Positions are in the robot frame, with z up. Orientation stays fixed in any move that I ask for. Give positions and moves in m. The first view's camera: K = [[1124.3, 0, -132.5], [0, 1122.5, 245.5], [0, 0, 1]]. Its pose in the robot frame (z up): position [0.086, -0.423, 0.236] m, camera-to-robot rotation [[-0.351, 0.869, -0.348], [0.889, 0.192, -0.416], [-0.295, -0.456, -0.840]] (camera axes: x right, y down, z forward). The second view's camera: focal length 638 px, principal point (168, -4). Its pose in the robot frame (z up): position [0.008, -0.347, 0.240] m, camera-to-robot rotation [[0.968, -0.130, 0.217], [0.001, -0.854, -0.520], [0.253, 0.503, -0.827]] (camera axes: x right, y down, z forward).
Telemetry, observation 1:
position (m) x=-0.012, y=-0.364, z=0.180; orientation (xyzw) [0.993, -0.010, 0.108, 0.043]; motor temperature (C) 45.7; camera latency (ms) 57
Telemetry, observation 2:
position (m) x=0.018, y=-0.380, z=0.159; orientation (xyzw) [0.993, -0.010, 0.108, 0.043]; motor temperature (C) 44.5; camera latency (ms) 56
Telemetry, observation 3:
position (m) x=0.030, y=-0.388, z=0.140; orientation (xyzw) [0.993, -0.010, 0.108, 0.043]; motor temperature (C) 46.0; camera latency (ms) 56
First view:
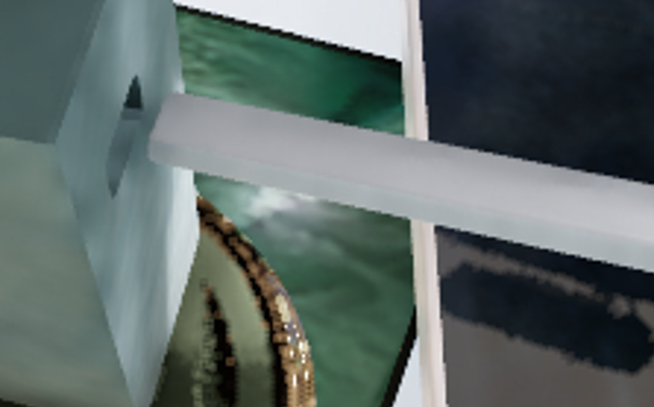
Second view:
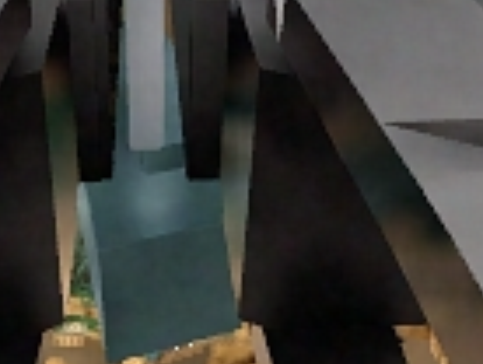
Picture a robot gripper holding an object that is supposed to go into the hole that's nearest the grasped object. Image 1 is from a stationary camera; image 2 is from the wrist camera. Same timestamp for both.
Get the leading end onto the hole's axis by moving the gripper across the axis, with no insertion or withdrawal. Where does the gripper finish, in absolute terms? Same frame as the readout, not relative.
x=0.034, y=-0.388, z=0.143

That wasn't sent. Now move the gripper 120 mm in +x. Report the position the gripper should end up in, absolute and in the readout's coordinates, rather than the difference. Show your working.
Now at x=0.030, y=-0.388, z=0.140
Move by x=0.120, y=0.000, z=0.000
x: 0.030 + 0.120 = 0.150
y: -0.388 + 0.000 = -0.388
z: 0.140 + 0.000 = 0.140
Answer: x=0.150, y=-0.388, z=0.140
